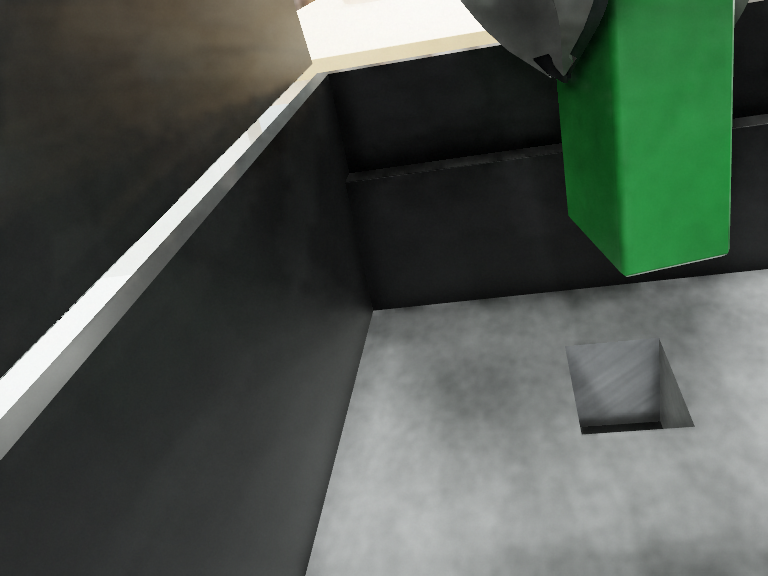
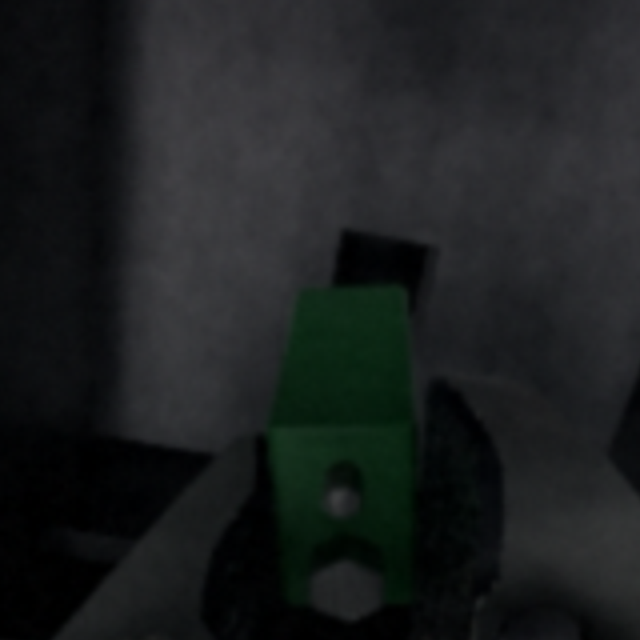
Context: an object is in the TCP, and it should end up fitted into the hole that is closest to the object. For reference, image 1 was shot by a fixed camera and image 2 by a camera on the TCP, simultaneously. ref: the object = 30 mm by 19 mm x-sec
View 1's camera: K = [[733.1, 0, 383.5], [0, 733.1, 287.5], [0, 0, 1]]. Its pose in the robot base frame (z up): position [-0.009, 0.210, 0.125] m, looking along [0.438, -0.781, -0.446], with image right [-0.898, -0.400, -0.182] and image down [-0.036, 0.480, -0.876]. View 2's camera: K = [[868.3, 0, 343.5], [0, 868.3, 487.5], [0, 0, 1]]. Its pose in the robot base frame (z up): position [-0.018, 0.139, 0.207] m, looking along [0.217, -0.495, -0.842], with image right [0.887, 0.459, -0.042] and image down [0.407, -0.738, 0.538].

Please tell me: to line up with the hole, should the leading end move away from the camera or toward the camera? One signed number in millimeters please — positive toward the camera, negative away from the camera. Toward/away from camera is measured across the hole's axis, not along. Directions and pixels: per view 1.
-1.4

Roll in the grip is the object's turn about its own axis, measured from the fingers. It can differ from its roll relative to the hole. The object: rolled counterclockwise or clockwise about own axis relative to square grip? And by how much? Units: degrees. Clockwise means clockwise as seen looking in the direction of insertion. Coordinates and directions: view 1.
Counterclockwise, 2°
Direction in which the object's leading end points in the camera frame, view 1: [0.19, 0.87, 0.45]

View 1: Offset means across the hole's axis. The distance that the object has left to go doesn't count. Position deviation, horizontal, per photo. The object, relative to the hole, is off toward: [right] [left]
Right

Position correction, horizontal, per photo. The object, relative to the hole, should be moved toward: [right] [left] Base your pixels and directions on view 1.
Left
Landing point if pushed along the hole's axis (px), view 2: [359, 297]

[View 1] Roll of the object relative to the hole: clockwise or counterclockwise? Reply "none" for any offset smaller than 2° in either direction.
Counterclockwise

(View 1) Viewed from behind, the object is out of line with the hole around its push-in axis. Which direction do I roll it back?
Clockwise
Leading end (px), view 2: [353, 364]
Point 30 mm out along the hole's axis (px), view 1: [617, 255]
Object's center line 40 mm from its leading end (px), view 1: [633, 14]
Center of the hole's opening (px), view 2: [376, 310]

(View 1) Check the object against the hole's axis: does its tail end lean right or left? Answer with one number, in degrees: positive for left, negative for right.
+1

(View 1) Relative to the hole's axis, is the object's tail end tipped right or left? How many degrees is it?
Left, 1°
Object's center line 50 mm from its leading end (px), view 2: [345, 523]
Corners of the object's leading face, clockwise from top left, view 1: [566, 219], [657, 199], [733, 257], [623, 281]
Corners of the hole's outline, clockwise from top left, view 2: [340, 227], [442, 246], [408, 385], [316, 368]
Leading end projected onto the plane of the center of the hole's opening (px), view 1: [646, 386]
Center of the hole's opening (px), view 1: [623, 382]
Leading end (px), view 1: [641, 236]
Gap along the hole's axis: 34.5 mm

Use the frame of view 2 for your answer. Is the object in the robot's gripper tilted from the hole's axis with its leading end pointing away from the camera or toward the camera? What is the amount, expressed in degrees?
0°
